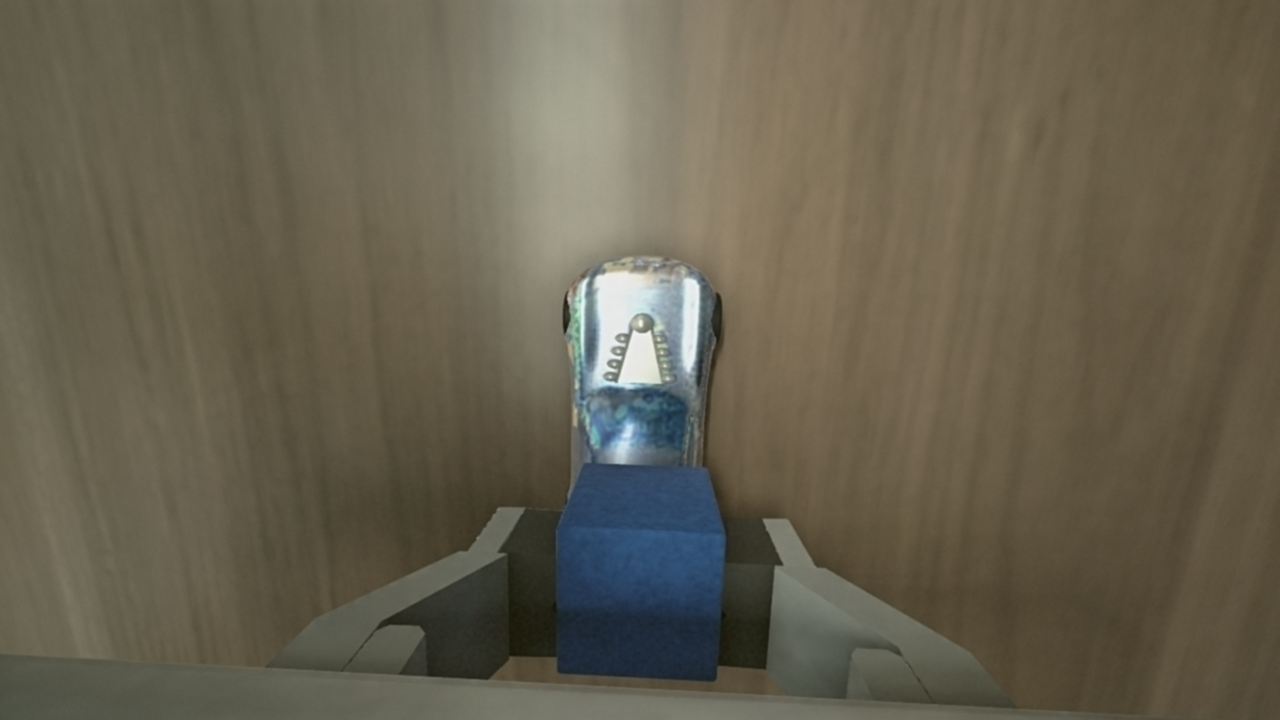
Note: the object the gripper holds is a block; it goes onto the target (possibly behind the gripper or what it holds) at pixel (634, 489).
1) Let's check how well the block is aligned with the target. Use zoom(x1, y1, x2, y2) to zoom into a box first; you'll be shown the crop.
zoom(540, 390, 820, 670)
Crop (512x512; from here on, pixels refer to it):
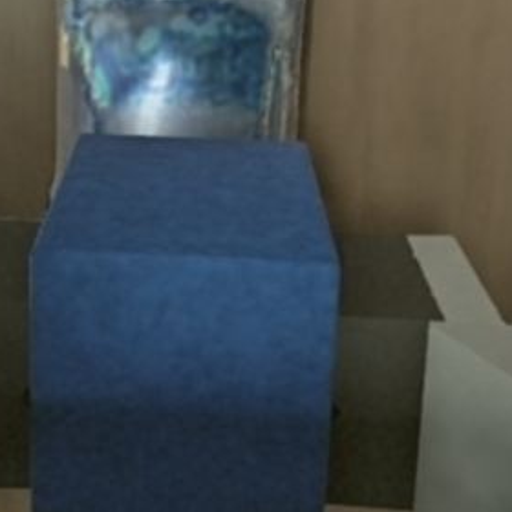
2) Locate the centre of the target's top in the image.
x=172, y=182
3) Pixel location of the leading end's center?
x=188, y=241
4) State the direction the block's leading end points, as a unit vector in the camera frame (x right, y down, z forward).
[0.03, -0.17, 0.98]
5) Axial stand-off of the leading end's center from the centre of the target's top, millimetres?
1.8 mm
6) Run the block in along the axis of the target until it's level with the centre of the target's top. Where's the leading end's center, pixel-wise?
x=188, y=232
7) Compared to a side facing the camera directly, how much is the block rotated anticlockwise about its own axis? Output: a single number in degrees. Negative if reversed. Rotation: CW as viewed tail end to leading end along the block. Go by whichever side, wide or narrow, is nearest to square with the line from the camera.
+1.0
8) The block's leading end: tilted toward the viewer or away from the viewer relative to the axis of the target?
Away
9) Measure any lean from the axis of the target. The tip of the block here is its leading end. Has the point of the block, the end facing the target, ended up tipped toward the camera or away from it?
Away from it
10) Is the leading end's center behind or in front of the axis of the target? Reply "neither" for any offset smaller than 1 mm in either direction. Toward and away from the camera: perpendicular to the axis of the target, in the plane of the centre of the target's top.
Behind
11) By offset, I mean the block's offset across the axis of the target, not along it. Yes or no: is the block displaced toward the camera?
No
